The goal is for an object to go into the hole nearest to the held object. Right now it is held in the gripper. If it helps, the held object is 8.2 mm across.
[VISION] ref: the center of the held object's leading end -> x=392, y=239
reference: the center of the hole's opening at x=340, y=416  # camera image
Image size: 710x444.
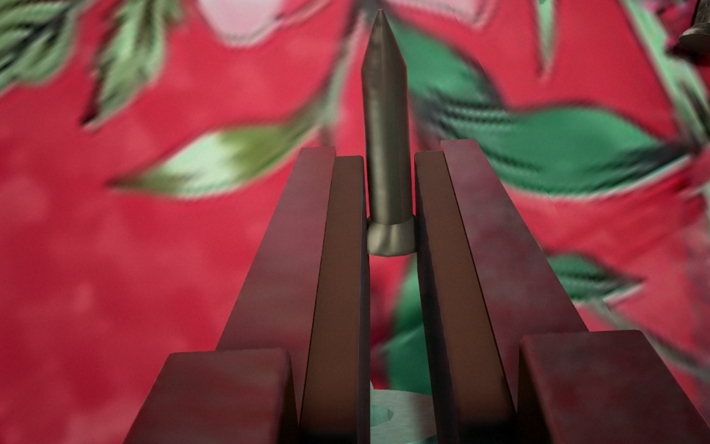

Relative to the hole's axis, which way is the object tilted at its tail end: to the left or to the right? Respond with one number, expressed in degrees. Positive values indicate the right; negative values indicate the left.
-1
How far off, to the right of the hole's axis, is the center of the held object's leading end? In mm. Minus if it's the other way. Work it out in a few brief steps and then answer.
Leading end at x=392, y=239, hole at x=340, y=416
Gap along the axis ≈ 18.8 mm
Pushed straight in, it lands at x=400, y=413
Its miss has a component of 60.1 px to the right
Scale that way ≈ 9.29 px/mm
Offset = 60.1 / 9.29 = 6.5 mm
Answer: +6.5
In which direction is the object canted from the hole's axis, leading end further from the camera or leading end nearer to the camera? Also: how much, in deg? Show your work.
If it were straight, the object would be seen about 88° from end-on
It's seen about 64° from end-on
Its tail end leans 88 - 64 = 24° nearer to the camera, so its leading end points further from the camera
Answer: 24° further
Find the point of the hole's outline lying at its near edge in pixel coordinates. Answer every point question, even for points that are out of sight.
x=339, y=431
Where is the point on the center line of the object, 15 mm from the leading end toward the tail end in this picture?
x=385, y=104
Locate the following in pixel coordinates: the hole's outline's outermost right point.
x=394, y=413
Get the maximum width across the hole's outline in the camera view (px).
108
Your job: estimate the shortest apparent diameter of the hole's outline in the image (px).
27
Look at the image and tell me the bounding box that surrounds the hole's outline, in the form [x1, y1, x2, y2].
[286, 403, 394, 431]
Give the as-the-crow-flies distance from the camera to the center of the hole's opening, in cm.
8.5 cm
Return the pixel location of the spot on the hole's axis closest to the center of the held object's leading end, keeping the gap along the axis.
x=332, y=242
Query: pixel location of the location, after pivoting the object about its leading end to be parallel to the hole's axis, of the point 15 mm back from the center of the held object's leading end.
x=386, y=99
